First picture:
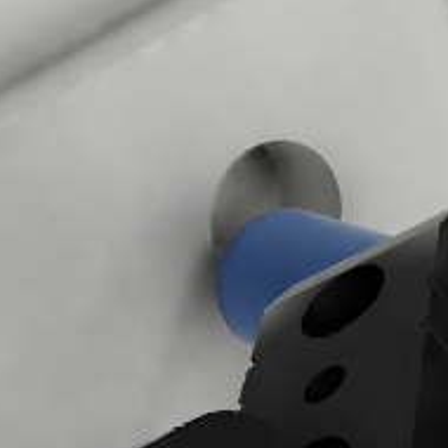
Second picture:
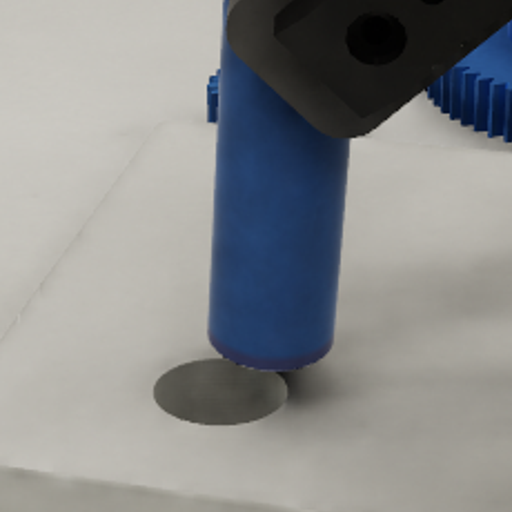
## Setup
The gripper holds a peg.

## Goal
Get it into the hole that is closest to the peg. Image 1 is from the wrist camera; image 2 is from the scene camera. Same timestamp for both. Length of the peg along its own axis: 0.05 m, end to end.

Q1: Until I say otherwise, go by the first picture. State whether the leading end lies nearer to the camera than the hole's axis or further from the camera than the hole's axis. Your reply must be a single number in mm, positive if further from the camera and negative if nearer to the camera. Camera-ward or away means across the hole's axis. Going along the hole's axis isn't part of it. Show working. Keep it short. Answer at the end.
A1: The first picture: leading end at [283, 280], hole at [278, 215]
The second picture: leading end at [270, 337], hole at [220, 390]
Let g be the gap along the axis, d the offset away from the first picture's camera, and s the offset downward in the first picture
s ≈ 6.6 mm
In the first picture it looks 2.5 mm out along the axis: 0.53 g + 0.85 d - 0.04 s = 2.5
In the second picture it looks 6.7 mm out along the axis: 0.86 g + 0.46 d + 0.21 s = 6.7
Solving: g = 6.7 mm, d = -0.9 mm
Answer: -0.9

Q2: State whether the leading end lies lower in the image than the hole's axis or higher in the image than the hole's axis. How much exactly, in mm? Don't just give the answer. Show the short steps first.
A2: Leading end at [283, 280], hole at [278, 215]
Gap along the axis ≈ 6.5 mm
Pushed straight in, it lands at [253, 268]
Its miss has a component of 58.8 px toward the bottom of the picture
Scale that way ≈ 8.85 px/mm
Offset = 58.8 / 8.85 = 6.6 mm
Answer: Lower, 6.6 mm

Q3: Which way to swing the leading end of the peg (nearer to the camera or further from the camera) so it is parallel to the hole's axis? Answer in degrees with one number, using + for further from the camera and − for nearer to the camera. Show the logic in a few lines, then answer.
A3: Leading end at [283, 280]
10 mm back along its center line: [324, 297]
If it were straight, that would be at [332, 300]
The difference has a component of 8.8 px nearer to the camera
At about 8.02 px/mm, that's 8.8 / 8.02 = 1.1 mm
Its back end leans asin(1.1 / 10) = 6° that way, so its leading end points further from the camera
Answer: -6
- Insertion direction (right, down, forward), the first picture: [-0.63, -0.24, 0.74]
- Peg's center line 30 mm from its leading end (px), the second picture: [284, 130]
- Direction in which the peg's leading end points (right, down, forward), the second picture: [-0.02, 0.86, 0.52]
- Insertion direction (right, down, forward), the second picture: [0.03, 0.90, 0.43]
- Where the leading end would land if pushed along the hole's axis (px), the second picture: [270, 382]
